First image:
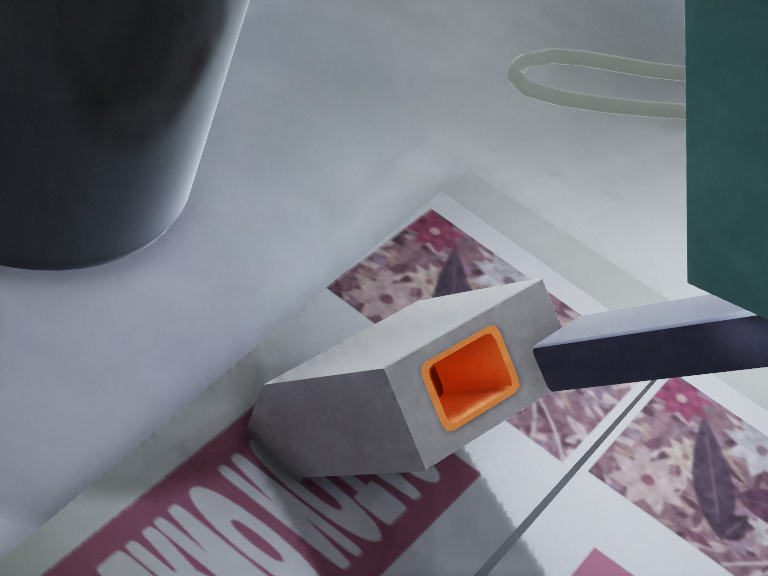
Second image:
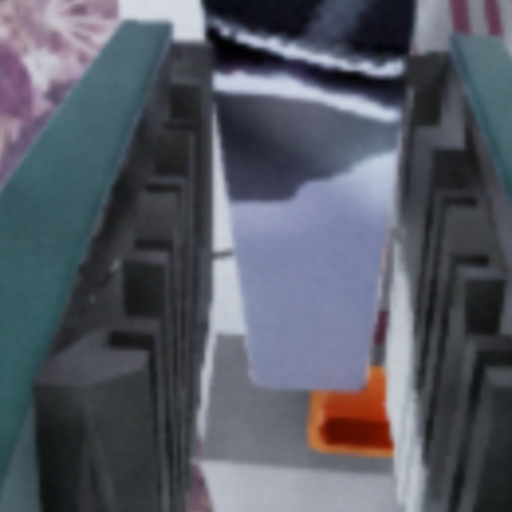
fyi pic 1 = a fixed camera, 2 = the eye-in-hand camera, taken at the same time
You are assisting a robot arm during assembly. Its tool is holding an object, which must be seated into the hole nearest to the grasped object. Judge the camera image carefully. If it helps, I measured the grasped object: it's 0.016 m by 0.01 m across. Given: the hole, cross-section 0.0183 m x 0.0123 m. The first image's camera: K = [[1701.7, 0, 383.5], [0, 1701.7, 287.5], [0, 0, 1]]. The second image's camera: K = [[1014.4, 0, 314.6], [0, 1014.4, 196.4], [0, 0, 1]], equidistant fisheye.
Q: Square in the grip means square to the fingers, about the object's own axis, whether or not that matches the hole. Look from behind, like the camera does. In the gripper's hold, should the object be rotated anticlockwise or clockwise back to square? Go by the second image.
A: It should be rotated anticlockwise by 2 degrees.
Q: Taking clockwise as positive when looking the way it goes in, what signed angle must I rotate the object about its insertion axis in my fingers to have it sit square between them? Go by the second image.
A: -2°
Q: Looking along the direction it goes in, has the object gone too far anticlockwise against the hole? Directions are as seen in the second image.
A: Yes
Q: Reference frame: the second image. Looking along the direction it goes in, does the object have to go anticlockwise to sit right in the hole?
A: No
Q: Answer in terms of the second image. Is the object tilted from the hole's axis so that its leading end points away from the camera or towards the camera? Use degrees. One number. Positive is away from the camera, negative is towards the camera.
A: 0
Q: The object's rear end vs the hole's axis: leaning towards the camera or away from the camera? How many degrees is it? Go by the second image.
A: 0°
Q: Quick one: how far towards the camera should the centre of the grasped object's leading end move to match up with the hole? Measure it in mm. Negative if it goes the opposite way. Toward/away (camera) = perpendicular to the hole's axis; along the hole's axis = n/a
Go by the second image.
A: 0.6
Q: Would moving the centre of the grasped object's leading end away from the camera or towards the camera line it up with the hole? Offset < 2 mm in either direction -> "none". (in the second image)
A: none
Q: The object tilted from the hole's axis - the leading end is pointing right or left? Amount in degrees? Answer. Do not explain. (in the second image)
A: Right, 1°
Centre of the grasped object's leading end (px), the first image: [565, 353]
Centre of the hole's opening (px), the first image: [471, 377]
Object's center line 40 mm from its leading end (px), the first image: [718, 331]
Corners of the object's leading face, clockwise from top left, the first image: [528, 347], [582, 312], [601, 358], [548, 395]
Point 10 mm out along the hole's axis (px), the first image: [503, 373]
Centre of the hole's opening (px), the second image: [381, 410]
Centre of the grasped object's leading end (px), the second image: [310, 359]
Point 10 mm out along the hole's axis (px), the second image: [386, 388]
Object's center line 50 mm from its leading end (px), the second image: [311, 165]
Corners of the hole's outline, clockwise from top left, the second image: [324, 369], [441, 377], [439, 452], [318, 444]
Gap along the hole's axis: 16.1 mm
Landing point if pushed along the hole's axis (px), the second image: [309, 397]
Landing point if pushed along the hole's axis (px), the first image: [512, 360]
